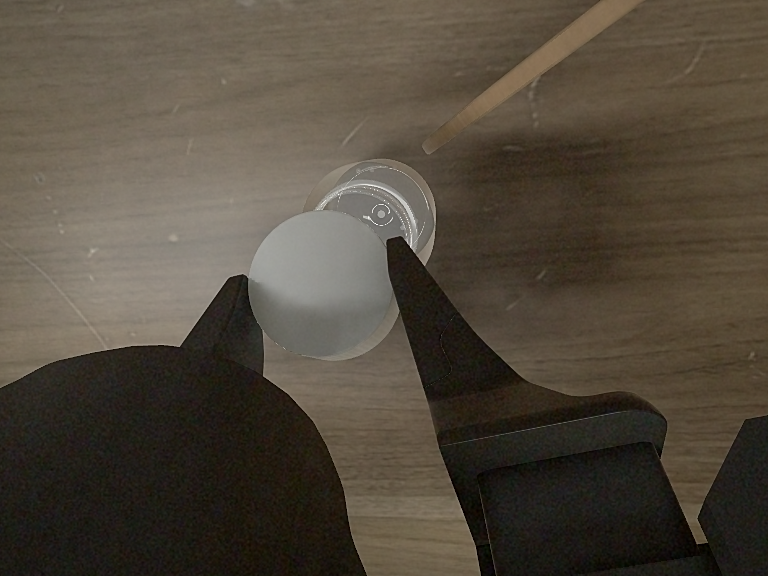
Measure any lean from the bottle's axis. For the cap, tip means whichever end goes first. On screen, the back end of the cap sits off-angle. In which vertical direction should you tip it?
Down

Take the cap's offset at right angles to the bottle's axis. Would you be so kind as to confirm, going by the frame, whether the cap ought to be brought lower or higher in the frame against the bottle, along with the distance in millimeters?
Higher, 11.5 mm

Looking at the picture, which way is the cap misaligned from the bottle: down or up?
Down

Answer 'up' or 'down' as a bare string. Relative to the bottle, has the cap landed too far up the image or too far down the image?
down

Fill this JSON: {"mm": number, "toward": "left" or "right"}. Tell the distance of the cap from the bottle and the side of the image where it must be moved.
{"mm": 4.1, "toward": "right"}

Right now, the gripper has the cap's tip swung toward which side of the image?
Right

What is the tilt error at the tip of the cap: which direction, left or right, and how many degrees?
Right, 3°
